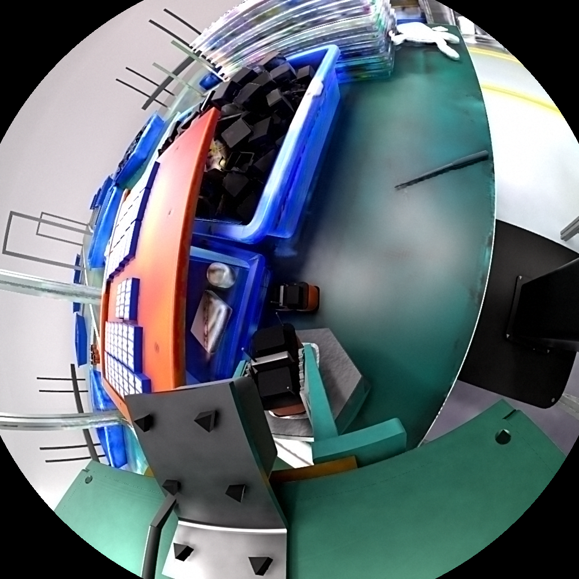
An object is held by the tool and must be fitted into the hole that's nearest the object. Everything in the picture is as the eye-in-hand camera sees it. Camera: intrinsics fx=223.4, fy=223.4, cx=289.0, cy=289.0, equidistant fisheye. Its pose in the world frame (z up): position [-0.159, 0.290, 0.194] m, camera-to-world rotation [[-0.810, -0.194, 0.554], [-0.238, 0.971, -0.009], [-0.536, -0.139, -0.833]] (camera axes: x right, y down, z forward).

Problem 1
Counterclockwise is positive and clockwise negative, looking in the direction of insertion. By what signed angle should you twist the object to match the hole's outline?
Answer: -15°
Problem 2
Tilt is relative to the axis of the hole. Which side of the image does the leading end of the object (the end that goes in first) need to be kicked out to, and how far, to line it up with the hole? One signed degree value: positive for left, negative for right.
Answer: -3°
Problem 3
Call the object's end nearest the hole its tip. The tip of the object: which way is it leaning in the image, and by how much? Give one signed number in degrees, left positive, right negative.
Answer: 3°
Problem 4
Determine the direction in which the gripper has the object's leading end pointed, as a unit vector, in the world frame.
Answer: [0.07, 0.54, -0.84]
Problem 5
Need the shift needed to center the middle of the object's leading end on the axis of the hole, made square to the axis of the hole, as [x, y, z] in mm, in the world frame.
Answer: [1.9, -3.0, -2.0]
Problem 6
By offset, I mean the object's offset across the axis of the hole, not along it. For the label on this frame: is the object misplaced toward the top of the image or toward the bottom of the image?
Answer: Bottom
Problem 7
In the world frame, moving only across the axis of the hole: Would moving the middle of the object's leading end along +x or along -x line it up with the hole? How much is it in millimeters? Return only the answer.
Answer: 1.9 mm +x
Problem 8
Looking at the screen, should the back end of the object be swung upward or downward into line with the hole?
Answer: upward
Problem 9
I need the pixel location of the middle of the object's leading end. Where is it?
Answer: x=289, y=378
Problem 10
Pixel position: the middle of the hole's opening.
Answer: x=294, y=378
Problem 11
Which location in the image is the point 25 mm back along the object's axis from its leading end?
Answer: x=278, y=366
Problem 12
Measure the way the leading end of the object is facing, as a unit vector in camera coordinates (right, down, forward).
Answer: [0.26, 0.63, 0.73]
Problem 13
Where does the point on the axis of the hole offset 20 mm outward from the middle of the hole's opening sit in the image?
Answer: x=285, y=368
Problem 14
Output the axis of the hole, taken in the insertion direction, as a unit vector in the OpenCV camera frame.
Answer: [0.31, 0.66, 0.69]
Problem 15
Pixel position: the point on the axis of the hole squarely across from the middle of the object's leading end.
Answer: x=289, y=373
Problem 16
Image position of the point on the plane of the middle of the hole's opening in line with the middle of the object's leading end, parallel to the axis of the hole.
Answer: x=294, y=383
